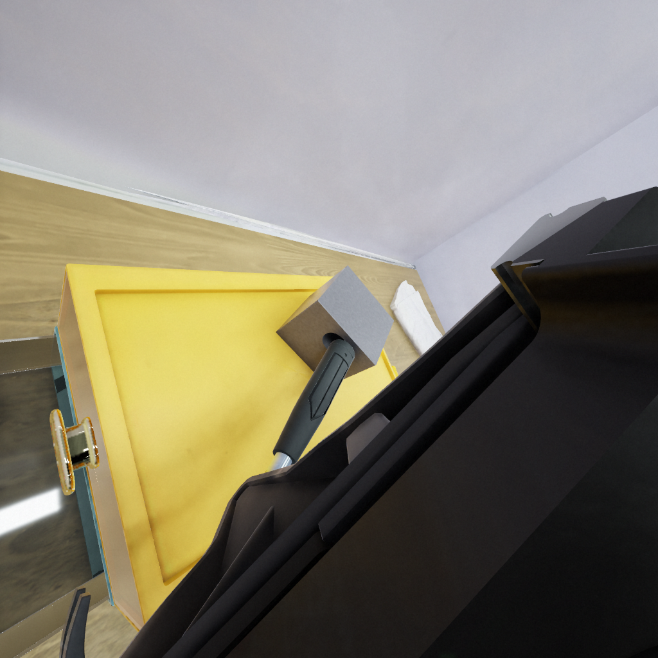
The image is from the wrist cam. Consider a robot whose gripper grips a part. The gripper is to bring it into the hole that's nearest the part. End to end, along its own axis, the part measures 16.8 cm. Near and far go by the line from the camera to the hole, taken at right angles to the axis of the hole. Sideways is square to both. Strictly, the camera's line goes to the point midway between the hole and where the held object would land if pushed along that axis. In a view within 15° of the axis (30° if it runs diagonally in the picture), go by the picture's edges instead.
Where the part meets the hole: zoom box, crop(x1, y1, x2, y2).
crop(280, 320, 390, 430)
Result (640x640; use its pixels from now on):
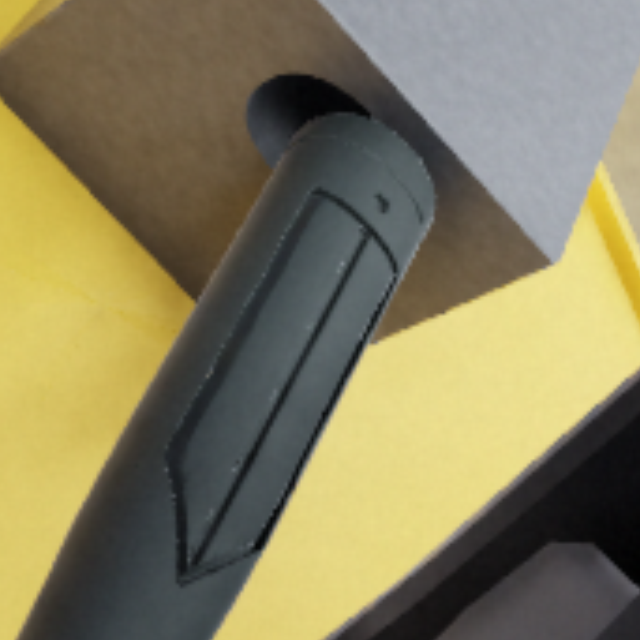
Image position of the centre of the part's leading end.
x=369, y=166
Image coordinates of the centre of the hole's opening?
x=325, y=148
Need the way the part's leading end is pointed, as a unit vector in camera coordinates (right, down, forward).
[0.37, -0.55, 0.75]
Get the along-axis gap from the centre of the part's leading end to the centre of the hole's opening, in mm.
1 mm
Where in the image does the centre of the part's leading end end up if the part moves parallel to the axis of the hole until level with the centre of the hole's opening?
x=372, y=162
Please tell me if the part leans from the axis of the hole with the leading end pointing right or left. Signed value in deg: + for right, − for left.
0
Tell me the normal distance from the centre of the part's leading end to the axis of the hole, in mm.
6 mm
